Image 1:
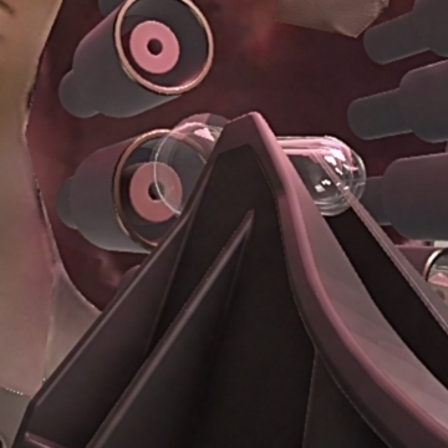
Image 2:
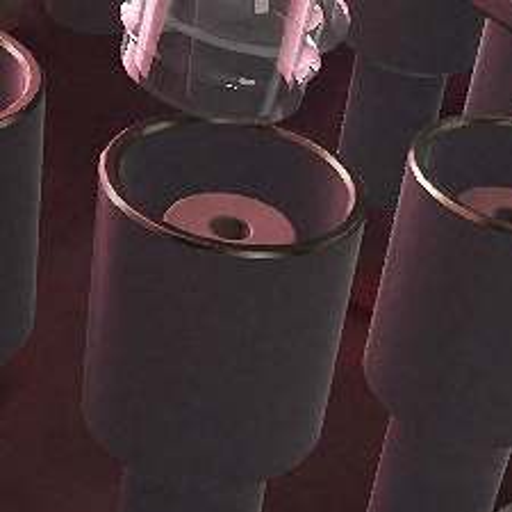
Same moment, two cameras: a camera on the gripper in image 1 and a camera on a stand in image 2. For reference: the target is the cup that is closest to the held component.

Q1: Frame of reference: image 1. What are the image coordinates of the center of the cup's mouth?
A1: (168, 189)

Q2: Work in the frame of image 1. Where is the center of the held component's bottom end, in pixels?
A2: (186, 169)

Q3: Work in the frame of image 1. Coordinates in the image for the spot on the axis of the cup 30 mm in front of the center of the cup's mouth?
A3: (216, 183)

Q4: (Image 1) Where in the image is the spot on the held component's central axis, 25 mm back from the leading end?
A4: (231, 171)

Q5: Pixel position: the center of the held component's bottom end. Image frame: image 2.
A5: (214, 73)

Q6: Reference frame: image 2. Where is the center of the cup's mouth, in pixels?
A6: (238, 177)

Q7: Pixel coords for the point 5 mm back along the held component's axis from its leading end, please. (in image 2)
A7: (221, 42)

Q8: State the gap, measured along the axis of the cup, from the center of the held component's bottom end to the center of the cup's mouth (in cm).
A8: 1.66 cm

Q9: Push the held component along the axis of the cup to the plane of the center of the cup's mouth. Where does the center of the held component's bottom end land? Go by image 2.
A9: (201, 174)

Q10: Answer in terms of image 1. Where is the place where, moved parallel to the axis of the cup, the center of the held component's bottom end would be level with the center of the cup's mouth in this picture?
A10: (162, 174)

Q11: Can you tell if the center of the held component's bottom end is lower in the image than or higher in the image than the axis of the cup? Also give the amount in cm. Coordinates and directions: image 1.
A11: Higher, 0.52 cm

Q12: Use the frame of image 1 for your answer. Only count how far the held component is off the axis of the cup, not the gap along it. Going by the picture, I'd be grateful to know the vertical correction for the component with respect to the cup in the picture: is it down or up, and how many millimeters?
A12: Down, 5.2 mm

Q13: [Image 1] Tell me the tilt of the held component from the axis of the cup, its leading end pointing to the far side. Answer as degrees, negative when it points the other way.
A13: 1.3

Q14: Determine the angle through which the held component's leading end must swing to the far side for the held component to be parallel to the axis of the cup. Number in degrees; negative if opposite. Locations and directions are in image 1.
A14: -1.3

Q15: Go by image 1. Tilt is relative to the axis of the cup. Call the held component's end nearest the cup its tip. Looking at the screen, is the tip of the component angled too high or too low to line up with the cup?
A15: Too high

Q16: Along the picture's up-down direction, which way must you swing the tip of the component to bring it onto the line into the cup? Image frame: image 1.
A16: Downward

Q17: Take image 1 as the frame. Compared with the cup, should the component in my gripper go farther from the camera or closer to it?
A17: It should go farther from the camera.

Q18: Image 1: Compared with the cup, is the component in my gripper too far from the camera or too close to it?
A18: It's too close to the camera.
